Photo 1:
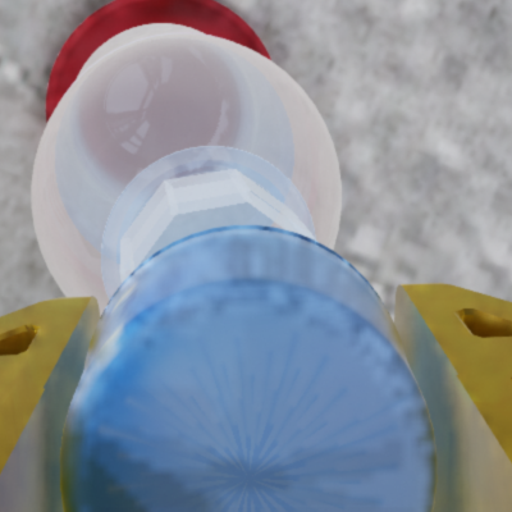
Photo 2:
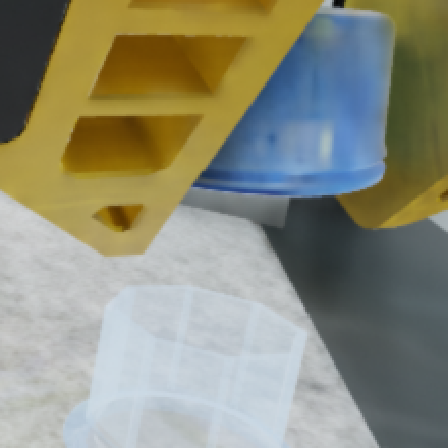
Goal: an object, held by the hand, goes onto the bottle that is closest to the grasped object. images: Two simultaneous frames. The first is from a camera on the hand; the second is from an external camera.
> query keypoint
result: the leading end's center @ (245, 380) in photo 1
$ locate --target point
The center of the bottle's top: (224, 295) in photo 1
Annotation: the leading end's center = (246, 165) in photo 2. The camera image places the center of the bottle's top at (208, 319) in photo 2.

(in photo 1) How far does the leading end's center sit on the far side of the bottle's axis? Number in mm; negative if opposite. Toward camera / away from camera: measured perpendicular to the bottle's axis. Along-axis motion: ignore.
1.7

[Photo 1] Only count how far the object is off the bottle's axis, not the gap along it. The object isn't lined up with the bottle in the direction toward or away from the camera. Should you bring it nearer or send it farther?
Nearer

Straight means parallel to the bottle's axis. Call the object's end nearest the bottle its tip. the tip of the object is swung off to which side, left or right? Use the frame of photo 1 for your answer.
right

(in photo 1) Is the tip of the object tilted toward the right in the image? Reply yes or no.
yes

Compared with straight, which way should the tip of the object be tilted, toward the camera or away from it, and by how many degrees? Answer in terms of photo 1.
Toward the camera, 3°

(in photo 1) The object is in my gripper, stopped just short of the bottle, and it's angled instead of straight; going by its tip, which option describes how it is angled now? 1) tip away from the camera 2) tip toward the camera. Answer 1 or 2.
1

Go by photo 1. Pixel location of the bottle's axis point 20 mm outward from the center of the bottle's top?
(245, 358)

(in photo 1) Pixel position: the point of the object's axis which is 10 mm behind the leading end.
(247, 426)

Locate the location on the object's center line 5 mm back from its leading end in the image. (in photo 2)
(250, 124)

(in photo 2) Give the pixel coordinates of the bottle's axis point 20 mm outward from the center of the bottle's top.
(239, 168)

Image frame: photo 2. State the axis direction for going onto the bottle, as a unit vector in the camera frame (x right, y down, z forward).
[-0.17, 0.96, 0.22]

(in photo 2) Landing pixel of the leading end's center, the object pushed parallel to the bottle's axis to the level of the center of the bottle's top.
(214, 325)

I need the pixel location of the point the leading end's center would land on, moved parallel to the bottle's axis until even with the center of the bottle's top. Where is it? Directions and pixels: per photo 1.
(223, 310)

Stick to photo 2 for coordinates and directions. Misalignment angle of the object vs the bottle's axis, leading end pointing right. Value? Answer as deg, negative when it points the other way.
6
